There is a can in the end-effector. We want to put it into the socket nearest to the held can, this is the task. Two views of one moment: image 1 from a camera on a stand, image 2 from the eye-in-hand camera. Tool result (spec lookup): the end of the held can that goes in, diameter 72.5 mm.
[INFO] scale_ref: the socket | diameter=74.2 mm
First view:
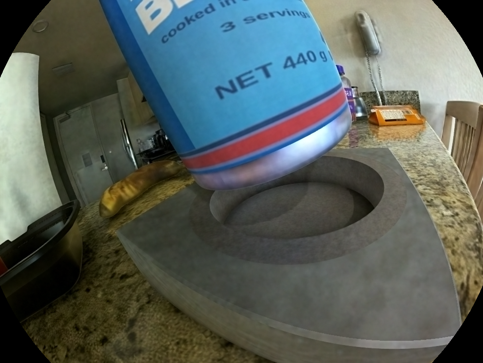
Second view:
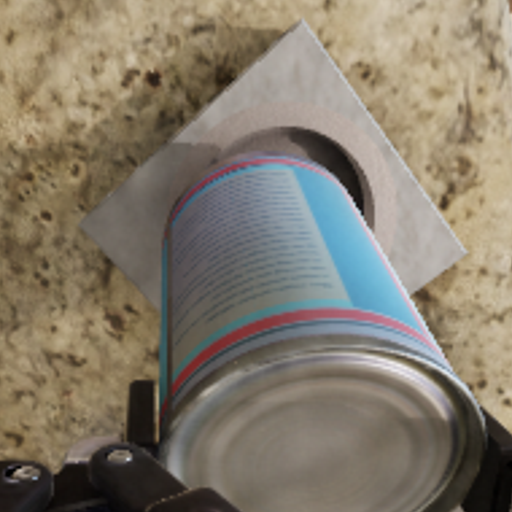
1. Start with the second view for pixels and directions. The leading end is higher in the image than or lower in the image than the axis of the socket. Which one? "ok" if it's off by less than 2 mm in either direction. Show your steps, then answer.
Leading end at [259, 244], socket at [280, 225]
Gap along the axis ≈ 17.4 mm
Pushed straight in, it lands at [255, 235]
Its miss has a component of 9.8 px toward the bottom of the picture
Scale that way ≈ 2.51 px/mm
Offset = 9.8 / 2.51 = 3.9 mm
=> lower
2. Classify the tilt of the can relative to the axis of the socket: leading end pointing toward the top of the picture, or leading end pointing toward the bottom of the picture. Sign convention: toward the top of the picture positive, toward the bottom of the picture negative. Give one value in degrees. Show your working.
Leading end at [259, 244]
50 mm back along its center line: [278, 320]
If it were straight, that would be at [274, 282]
The difference has a component of 39.5 px toward the bottom of the picture
At about 3.15 px/mm, that's 39.5 / 3.15 = 12.5 mm
Its tail end leans asin(12.5 / 50) = 14° that way, so its leading end points toward the top of the picture
=> 14
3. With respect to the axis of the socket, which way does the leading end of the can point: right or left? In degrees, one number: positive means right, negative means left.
-2
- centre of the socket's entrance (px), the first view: [295, 180]
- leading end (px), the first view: [270, 140]
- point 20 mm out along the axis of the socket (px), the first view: [288, 133]
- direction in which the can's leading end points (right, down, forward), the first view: [0.44, 0.80, 0.41]
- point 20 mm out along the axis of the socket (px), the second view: [287, 236]
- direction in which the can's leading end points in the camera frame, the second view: [-0.03, -0.60, 0.80]
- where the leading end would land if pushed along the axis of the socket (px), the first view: [276, 177]
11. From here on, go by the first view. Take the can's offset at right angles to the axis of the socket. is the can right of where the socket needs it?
no
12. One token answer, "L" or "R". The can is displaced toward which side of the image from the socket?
L
